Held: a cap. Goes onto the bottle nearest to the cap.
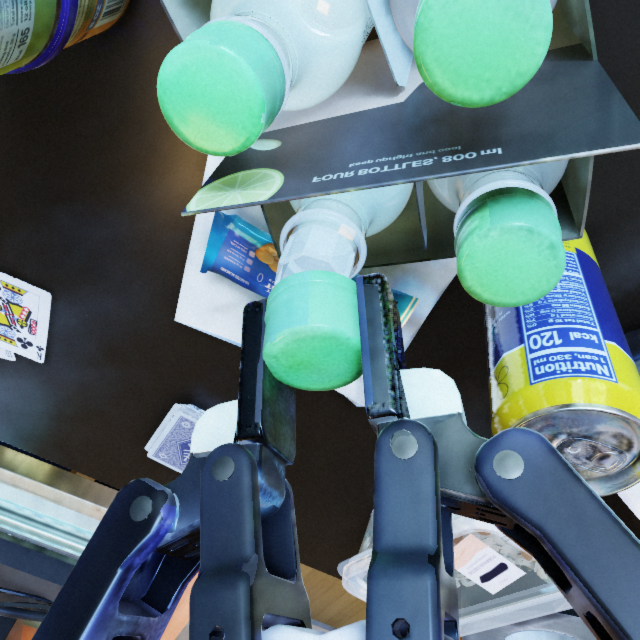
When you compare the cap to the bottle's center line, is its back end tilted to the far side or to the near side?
far side
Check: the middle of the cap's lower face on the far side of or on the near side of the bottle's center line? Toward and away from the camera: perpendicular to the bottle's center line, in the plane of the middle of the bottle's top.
near side
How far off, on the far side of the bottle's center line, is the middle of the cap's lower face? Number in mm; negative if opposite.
-2.8
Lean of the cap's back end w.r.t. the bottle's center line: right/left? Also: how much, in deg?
right, 11°
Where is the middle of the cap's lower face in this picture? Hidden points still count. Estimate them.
[317, 307]
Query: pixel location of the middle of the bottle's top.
[310, 283]
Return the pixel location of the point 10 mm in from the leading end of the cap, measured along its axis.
[316, 337]
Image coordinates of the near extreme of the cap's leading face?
[331, 271]
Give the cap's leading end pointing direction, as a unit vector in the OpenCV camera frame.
[0.02, -0.74, 0.67]
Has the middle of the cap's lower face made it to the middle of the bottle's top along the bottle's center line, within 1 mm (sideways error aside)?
no
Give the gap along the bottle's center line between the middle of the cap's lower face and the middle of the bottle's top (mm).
12.2 mm
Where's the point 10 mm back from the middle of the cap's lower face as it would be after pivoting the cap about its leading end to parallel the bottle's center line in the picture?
[309, 333]
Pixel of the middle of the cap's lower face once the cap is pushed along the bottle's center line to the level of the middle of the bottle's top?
[326, 279]
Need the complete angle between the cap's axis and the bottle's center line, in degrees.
12°
